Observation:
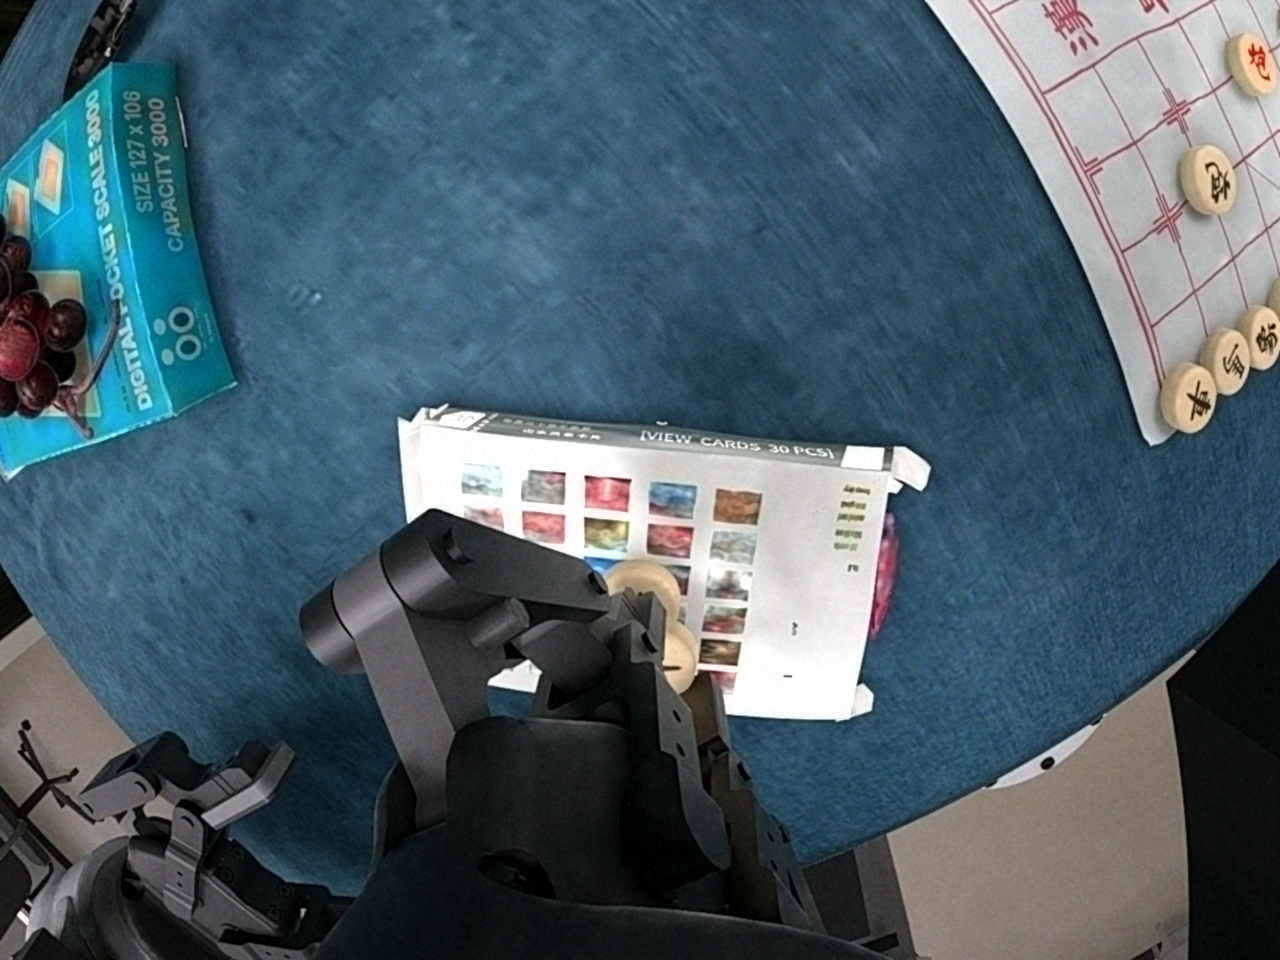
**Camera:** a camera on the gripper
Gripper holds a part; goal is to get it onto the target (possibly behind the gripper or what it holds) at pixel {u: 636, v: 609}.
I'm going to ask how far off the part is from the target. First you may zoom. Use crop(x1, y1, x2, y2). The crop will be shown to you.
crop(550, 550, 750, 750)
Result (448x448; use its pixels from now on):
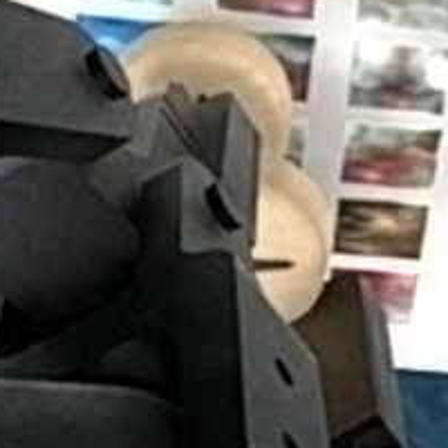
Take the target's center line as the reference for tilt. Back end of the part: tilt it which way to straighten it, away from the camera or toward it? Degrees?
Away from the camera, 6.3°
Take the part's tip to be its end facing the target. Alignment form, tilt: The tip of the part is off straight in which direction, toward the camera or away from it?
The tip is off straight by 6.3° away from the camera.
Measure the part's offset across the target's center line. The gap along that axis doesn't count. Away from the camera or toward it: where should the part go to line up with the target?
Toward it
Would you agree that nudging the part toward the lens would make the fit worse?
No
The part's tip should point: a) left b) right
a
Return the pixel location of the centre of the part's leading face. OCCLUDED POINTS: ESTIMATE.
(238, 224)
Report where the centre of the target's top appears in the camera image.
(194, 133)
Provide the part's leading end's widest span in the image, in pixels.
191 px
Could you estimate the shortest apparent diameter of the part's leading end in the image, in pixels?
161 px
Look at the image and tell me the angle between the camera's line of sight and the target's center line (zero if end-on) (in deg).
33.5 degrees
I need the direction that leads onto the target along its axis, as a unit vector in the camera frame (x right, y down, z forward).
[0.08, -0.36, 0.93]
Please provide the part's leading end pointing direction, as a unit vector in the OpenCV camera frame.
[0.21, -0.24, 0.95]
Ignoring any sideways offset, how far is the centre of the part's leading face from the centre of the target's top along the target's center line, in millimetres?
6.6 mm
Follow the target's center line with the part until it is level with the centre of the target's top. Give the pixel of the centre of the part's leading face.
(241, 195)
